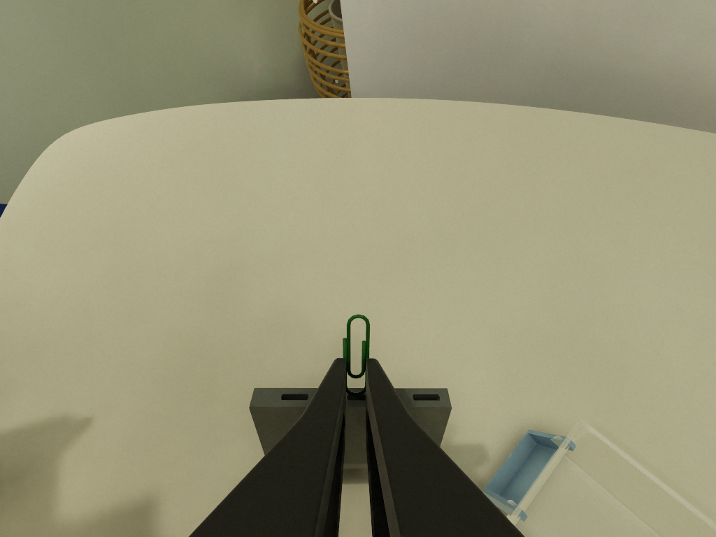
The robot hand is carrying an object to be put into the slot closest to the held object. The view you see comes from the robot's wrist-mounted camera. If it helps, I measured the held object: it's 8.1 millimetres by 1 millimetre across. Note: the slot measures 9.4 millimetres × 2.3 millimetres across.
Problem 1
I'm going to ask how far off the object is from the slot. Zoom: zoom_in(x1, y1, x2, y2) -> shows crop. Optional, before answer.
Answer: zoom_in(260, 310, 410, 460)
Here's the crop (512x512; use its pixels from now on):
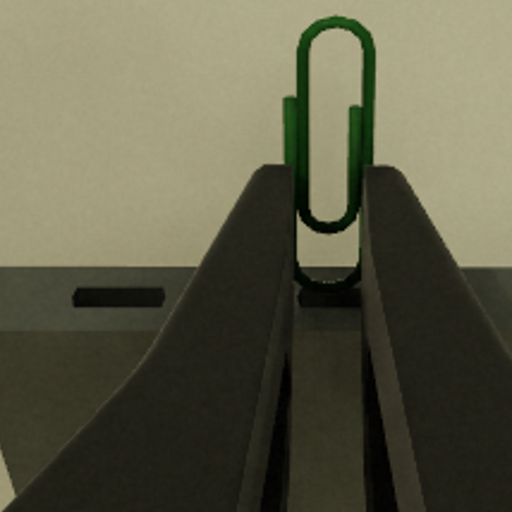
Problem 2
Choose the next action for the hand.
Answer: Swing the object's rear end 18° nearer to the camera, pivoting on its leading end. Shift the object 1.6 mm to the right and 4.3 mm further from the camera. Then push it straight in.
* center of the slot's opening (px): [344, 297]
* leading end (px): [327, 294]
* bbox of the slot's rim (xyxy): [297, 287, 390, 308]
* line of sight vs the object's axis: 50°
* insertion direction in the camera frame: [-0.01, 0.79, 0.61]
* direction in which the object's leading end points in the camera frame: [-0.01, 0.94, 0.34]
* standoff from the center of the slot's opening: 7.3 mm
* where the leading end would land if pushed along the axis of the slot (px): [327, 337]
